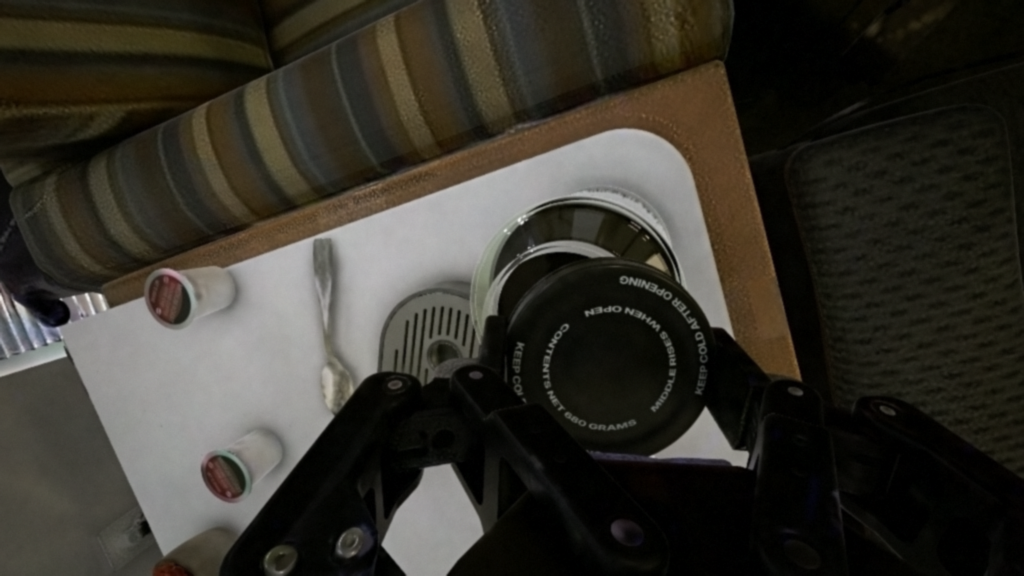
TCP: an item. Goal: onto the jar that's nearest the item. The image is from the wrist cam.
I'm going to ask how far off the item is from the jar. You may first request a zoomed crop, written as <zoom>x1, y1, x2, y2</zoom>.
<zoom>360, 56, 880, 576</zoom>
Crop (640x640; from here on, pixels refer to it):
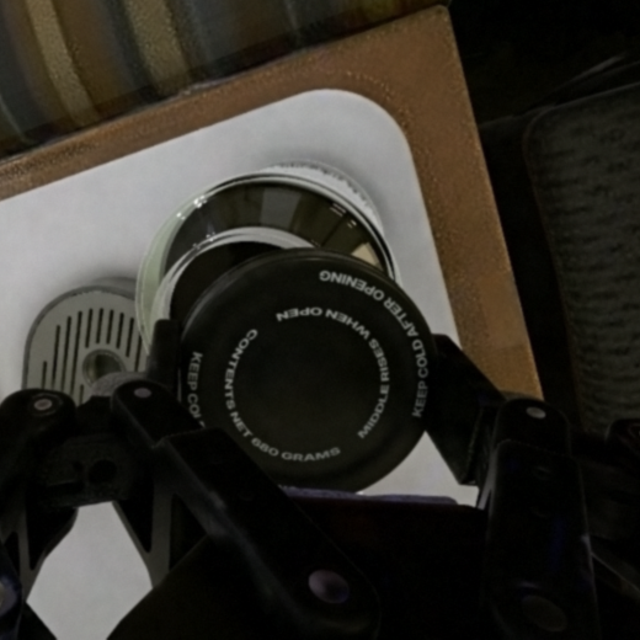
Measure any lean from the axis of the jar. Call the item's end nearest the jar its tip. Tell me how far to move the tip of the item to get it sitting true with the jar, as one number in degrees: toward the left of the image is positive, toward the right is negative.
-13°
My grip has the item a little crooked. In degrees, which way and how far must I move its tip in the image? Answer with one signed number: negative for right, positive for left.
-13°
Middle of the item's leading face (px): [300, 372]
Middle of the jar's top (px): [248, 336]
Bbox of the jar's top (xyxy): [150, 234, 355, 432]
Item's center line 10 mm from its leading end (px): [307, 387]
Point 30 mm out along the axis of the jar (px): [230, 373]
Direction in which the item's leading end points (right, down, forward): [0.00, -0.23, 0.97]
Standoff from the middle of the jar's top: 13.8 mm
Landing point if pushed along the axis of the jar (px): [303, 355]
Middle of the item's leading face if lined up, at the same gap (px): [241, 352]
